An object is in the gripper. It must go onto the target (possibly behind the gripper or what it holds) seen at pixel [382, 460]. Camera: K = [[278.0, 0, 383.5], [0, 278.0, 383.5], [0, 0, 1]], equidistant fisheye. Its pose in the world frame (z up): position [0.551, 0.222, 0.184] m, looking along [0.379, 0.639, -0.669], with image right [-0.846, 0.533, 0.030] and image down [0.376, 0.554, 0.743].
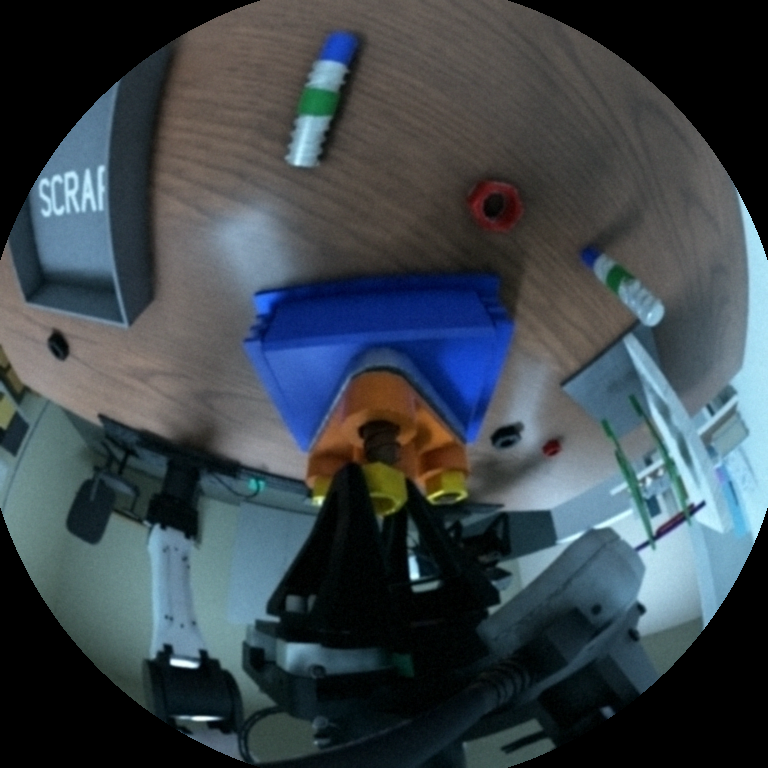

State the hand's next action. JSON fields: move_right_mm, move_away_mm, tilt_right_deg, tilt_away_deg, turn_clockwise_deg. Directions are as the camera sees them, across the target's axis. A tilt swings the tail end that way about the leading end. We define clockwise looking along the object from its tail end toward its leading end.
{"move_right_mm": 5.6, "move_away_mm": -6.1, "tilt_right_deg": -3, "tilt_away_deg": 6, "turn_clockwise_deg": 0}
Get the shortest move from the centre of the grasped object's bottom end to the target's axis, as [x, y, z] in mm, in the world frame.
[-8.1, -2.1, 0.0]
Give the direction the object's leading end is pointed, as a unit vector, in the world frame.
[0.10, 0.07, -0.99]
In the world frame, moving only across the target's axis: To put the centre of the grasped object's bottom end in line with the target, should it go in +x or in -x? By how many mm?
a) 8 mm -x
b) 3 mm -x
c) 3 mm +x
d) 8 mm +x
a
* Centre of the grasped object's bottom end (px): (371, 478)
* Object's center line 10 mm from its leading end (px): (372, 495)
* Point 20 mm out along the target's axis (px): (383, 496)
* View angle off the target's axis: 64°
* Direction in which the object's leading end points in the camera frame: [-0.08, -0.66, 0.74]
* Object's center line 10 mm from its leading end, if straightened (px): (372, 496)
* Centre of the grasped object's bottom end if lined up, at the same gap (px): (382, 473)
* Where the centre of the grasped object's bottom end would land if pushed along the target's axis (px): (371, 465)
